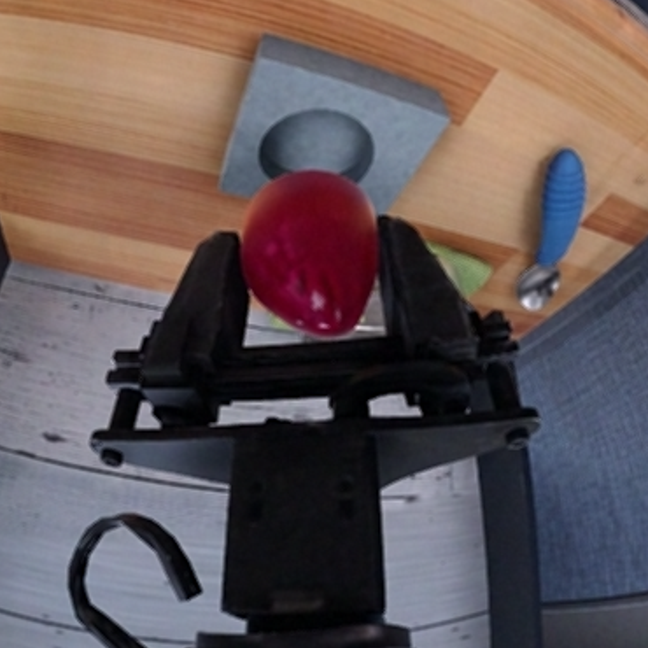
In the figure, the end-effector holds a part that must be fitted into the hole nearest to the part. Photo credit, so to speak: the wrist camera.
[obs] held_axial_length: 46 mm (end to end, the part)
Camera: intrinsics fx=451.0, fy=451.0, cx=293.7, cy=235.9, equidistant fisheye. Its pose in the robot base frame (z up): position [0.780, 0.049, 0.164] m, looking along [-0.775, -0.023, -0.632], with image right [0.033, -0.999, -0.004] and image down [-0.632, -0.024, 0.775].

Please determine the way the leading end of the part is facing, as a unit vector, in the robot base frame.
[-0.28, -0.03, -0.96]

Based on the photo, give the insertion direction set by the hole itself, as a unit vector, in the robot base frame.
[0.00, 0.00, -1.00]

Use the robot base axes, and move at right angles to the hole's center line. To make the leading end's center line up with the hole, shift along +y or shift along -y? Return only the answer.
-y

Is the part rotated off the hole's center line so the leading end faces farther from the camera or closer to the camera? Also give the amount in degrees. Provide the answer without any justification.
farther, 16°

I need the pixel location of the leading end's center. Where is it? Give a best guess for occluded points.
x=309, y=227

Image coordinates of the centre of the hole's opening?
x=316, y=156

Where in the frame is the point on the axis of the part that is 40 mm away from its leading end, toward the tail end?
x=309, y=315

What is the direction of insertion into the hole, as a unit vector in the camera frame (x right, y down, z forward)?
[0.00, -0.77, 0.63]

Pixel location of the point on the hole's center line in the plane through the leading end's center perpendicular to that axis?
x=319, y=226

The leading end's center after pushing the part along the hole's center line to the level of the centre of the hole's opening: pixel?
x=308, y=157
